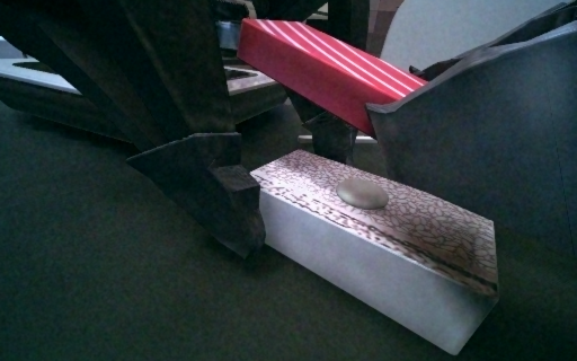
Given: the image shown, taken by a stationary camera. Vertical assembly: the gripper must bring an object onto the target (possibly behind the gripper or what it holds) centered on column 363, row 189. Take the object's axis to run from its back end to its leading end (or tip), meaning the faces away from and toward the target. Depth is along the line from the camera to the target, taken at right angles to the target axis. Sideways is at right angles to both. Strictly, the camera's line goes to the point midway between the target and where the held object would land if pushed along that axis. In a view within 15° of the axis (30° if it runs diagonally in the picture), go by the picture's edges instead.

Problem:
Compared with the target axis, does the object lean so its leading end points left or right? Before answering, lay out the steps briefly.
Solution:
Leading end at (371, 113)
10 mm back along its center line: (391, 75)
If it were straight, that would be at (382, 72)
The difference has a component of 10.3 px right
At about 4.43 px/mm, that's 10.3 / 4.43 = 2.3 mm
Its back end leans asin(2.3 / 10) = 13° that way, so its leading end points left
So: left
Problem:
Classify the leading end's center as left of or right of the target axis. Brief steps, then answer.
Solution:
Leading end at (371, 113), target at (363, 189)
Gap along the axis ≈ 23.0 mm
Pushed straight on, it lands at (352, 190)
Its miss has a component of 9.8 px left
Scale that way ≈ 3.42 px/mm
Offset = 9.8 / 3.42 = 2.9 mm
So: left
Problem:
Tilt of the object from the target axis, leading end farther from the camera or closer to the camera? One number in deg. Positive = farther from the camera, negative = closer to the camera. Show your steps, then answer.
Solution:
If it were straight, the object would be seen about 78° from end-on
It's seen about 70° from end-on
Its back end leans 78 - 70 = 8° closer to the camera, so its leading end points farther from the camera
So: 8
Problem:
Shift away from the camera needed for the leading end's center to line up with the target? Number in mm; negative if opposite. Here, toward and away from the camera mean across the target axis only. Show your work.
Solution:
Leading end at (371, 113), target at (363, 189)
Gap along the axis ≈ 23.0 mm
Pushed straight on, it lands at (352, 190)
Its miss has a component of 3.0 px closer to the camera
Scale that way ≈ 1.56 px/mm
Offset = 3.0 / 1.56 = 1.9 mm
So: 1.9
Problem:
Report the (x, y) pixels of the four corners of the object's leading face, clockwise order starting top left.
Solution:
(234, 57), (289, 52), (527, 178), (532, 234)
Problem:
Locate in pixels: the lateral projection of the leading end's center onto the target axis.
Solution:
(383, 114)
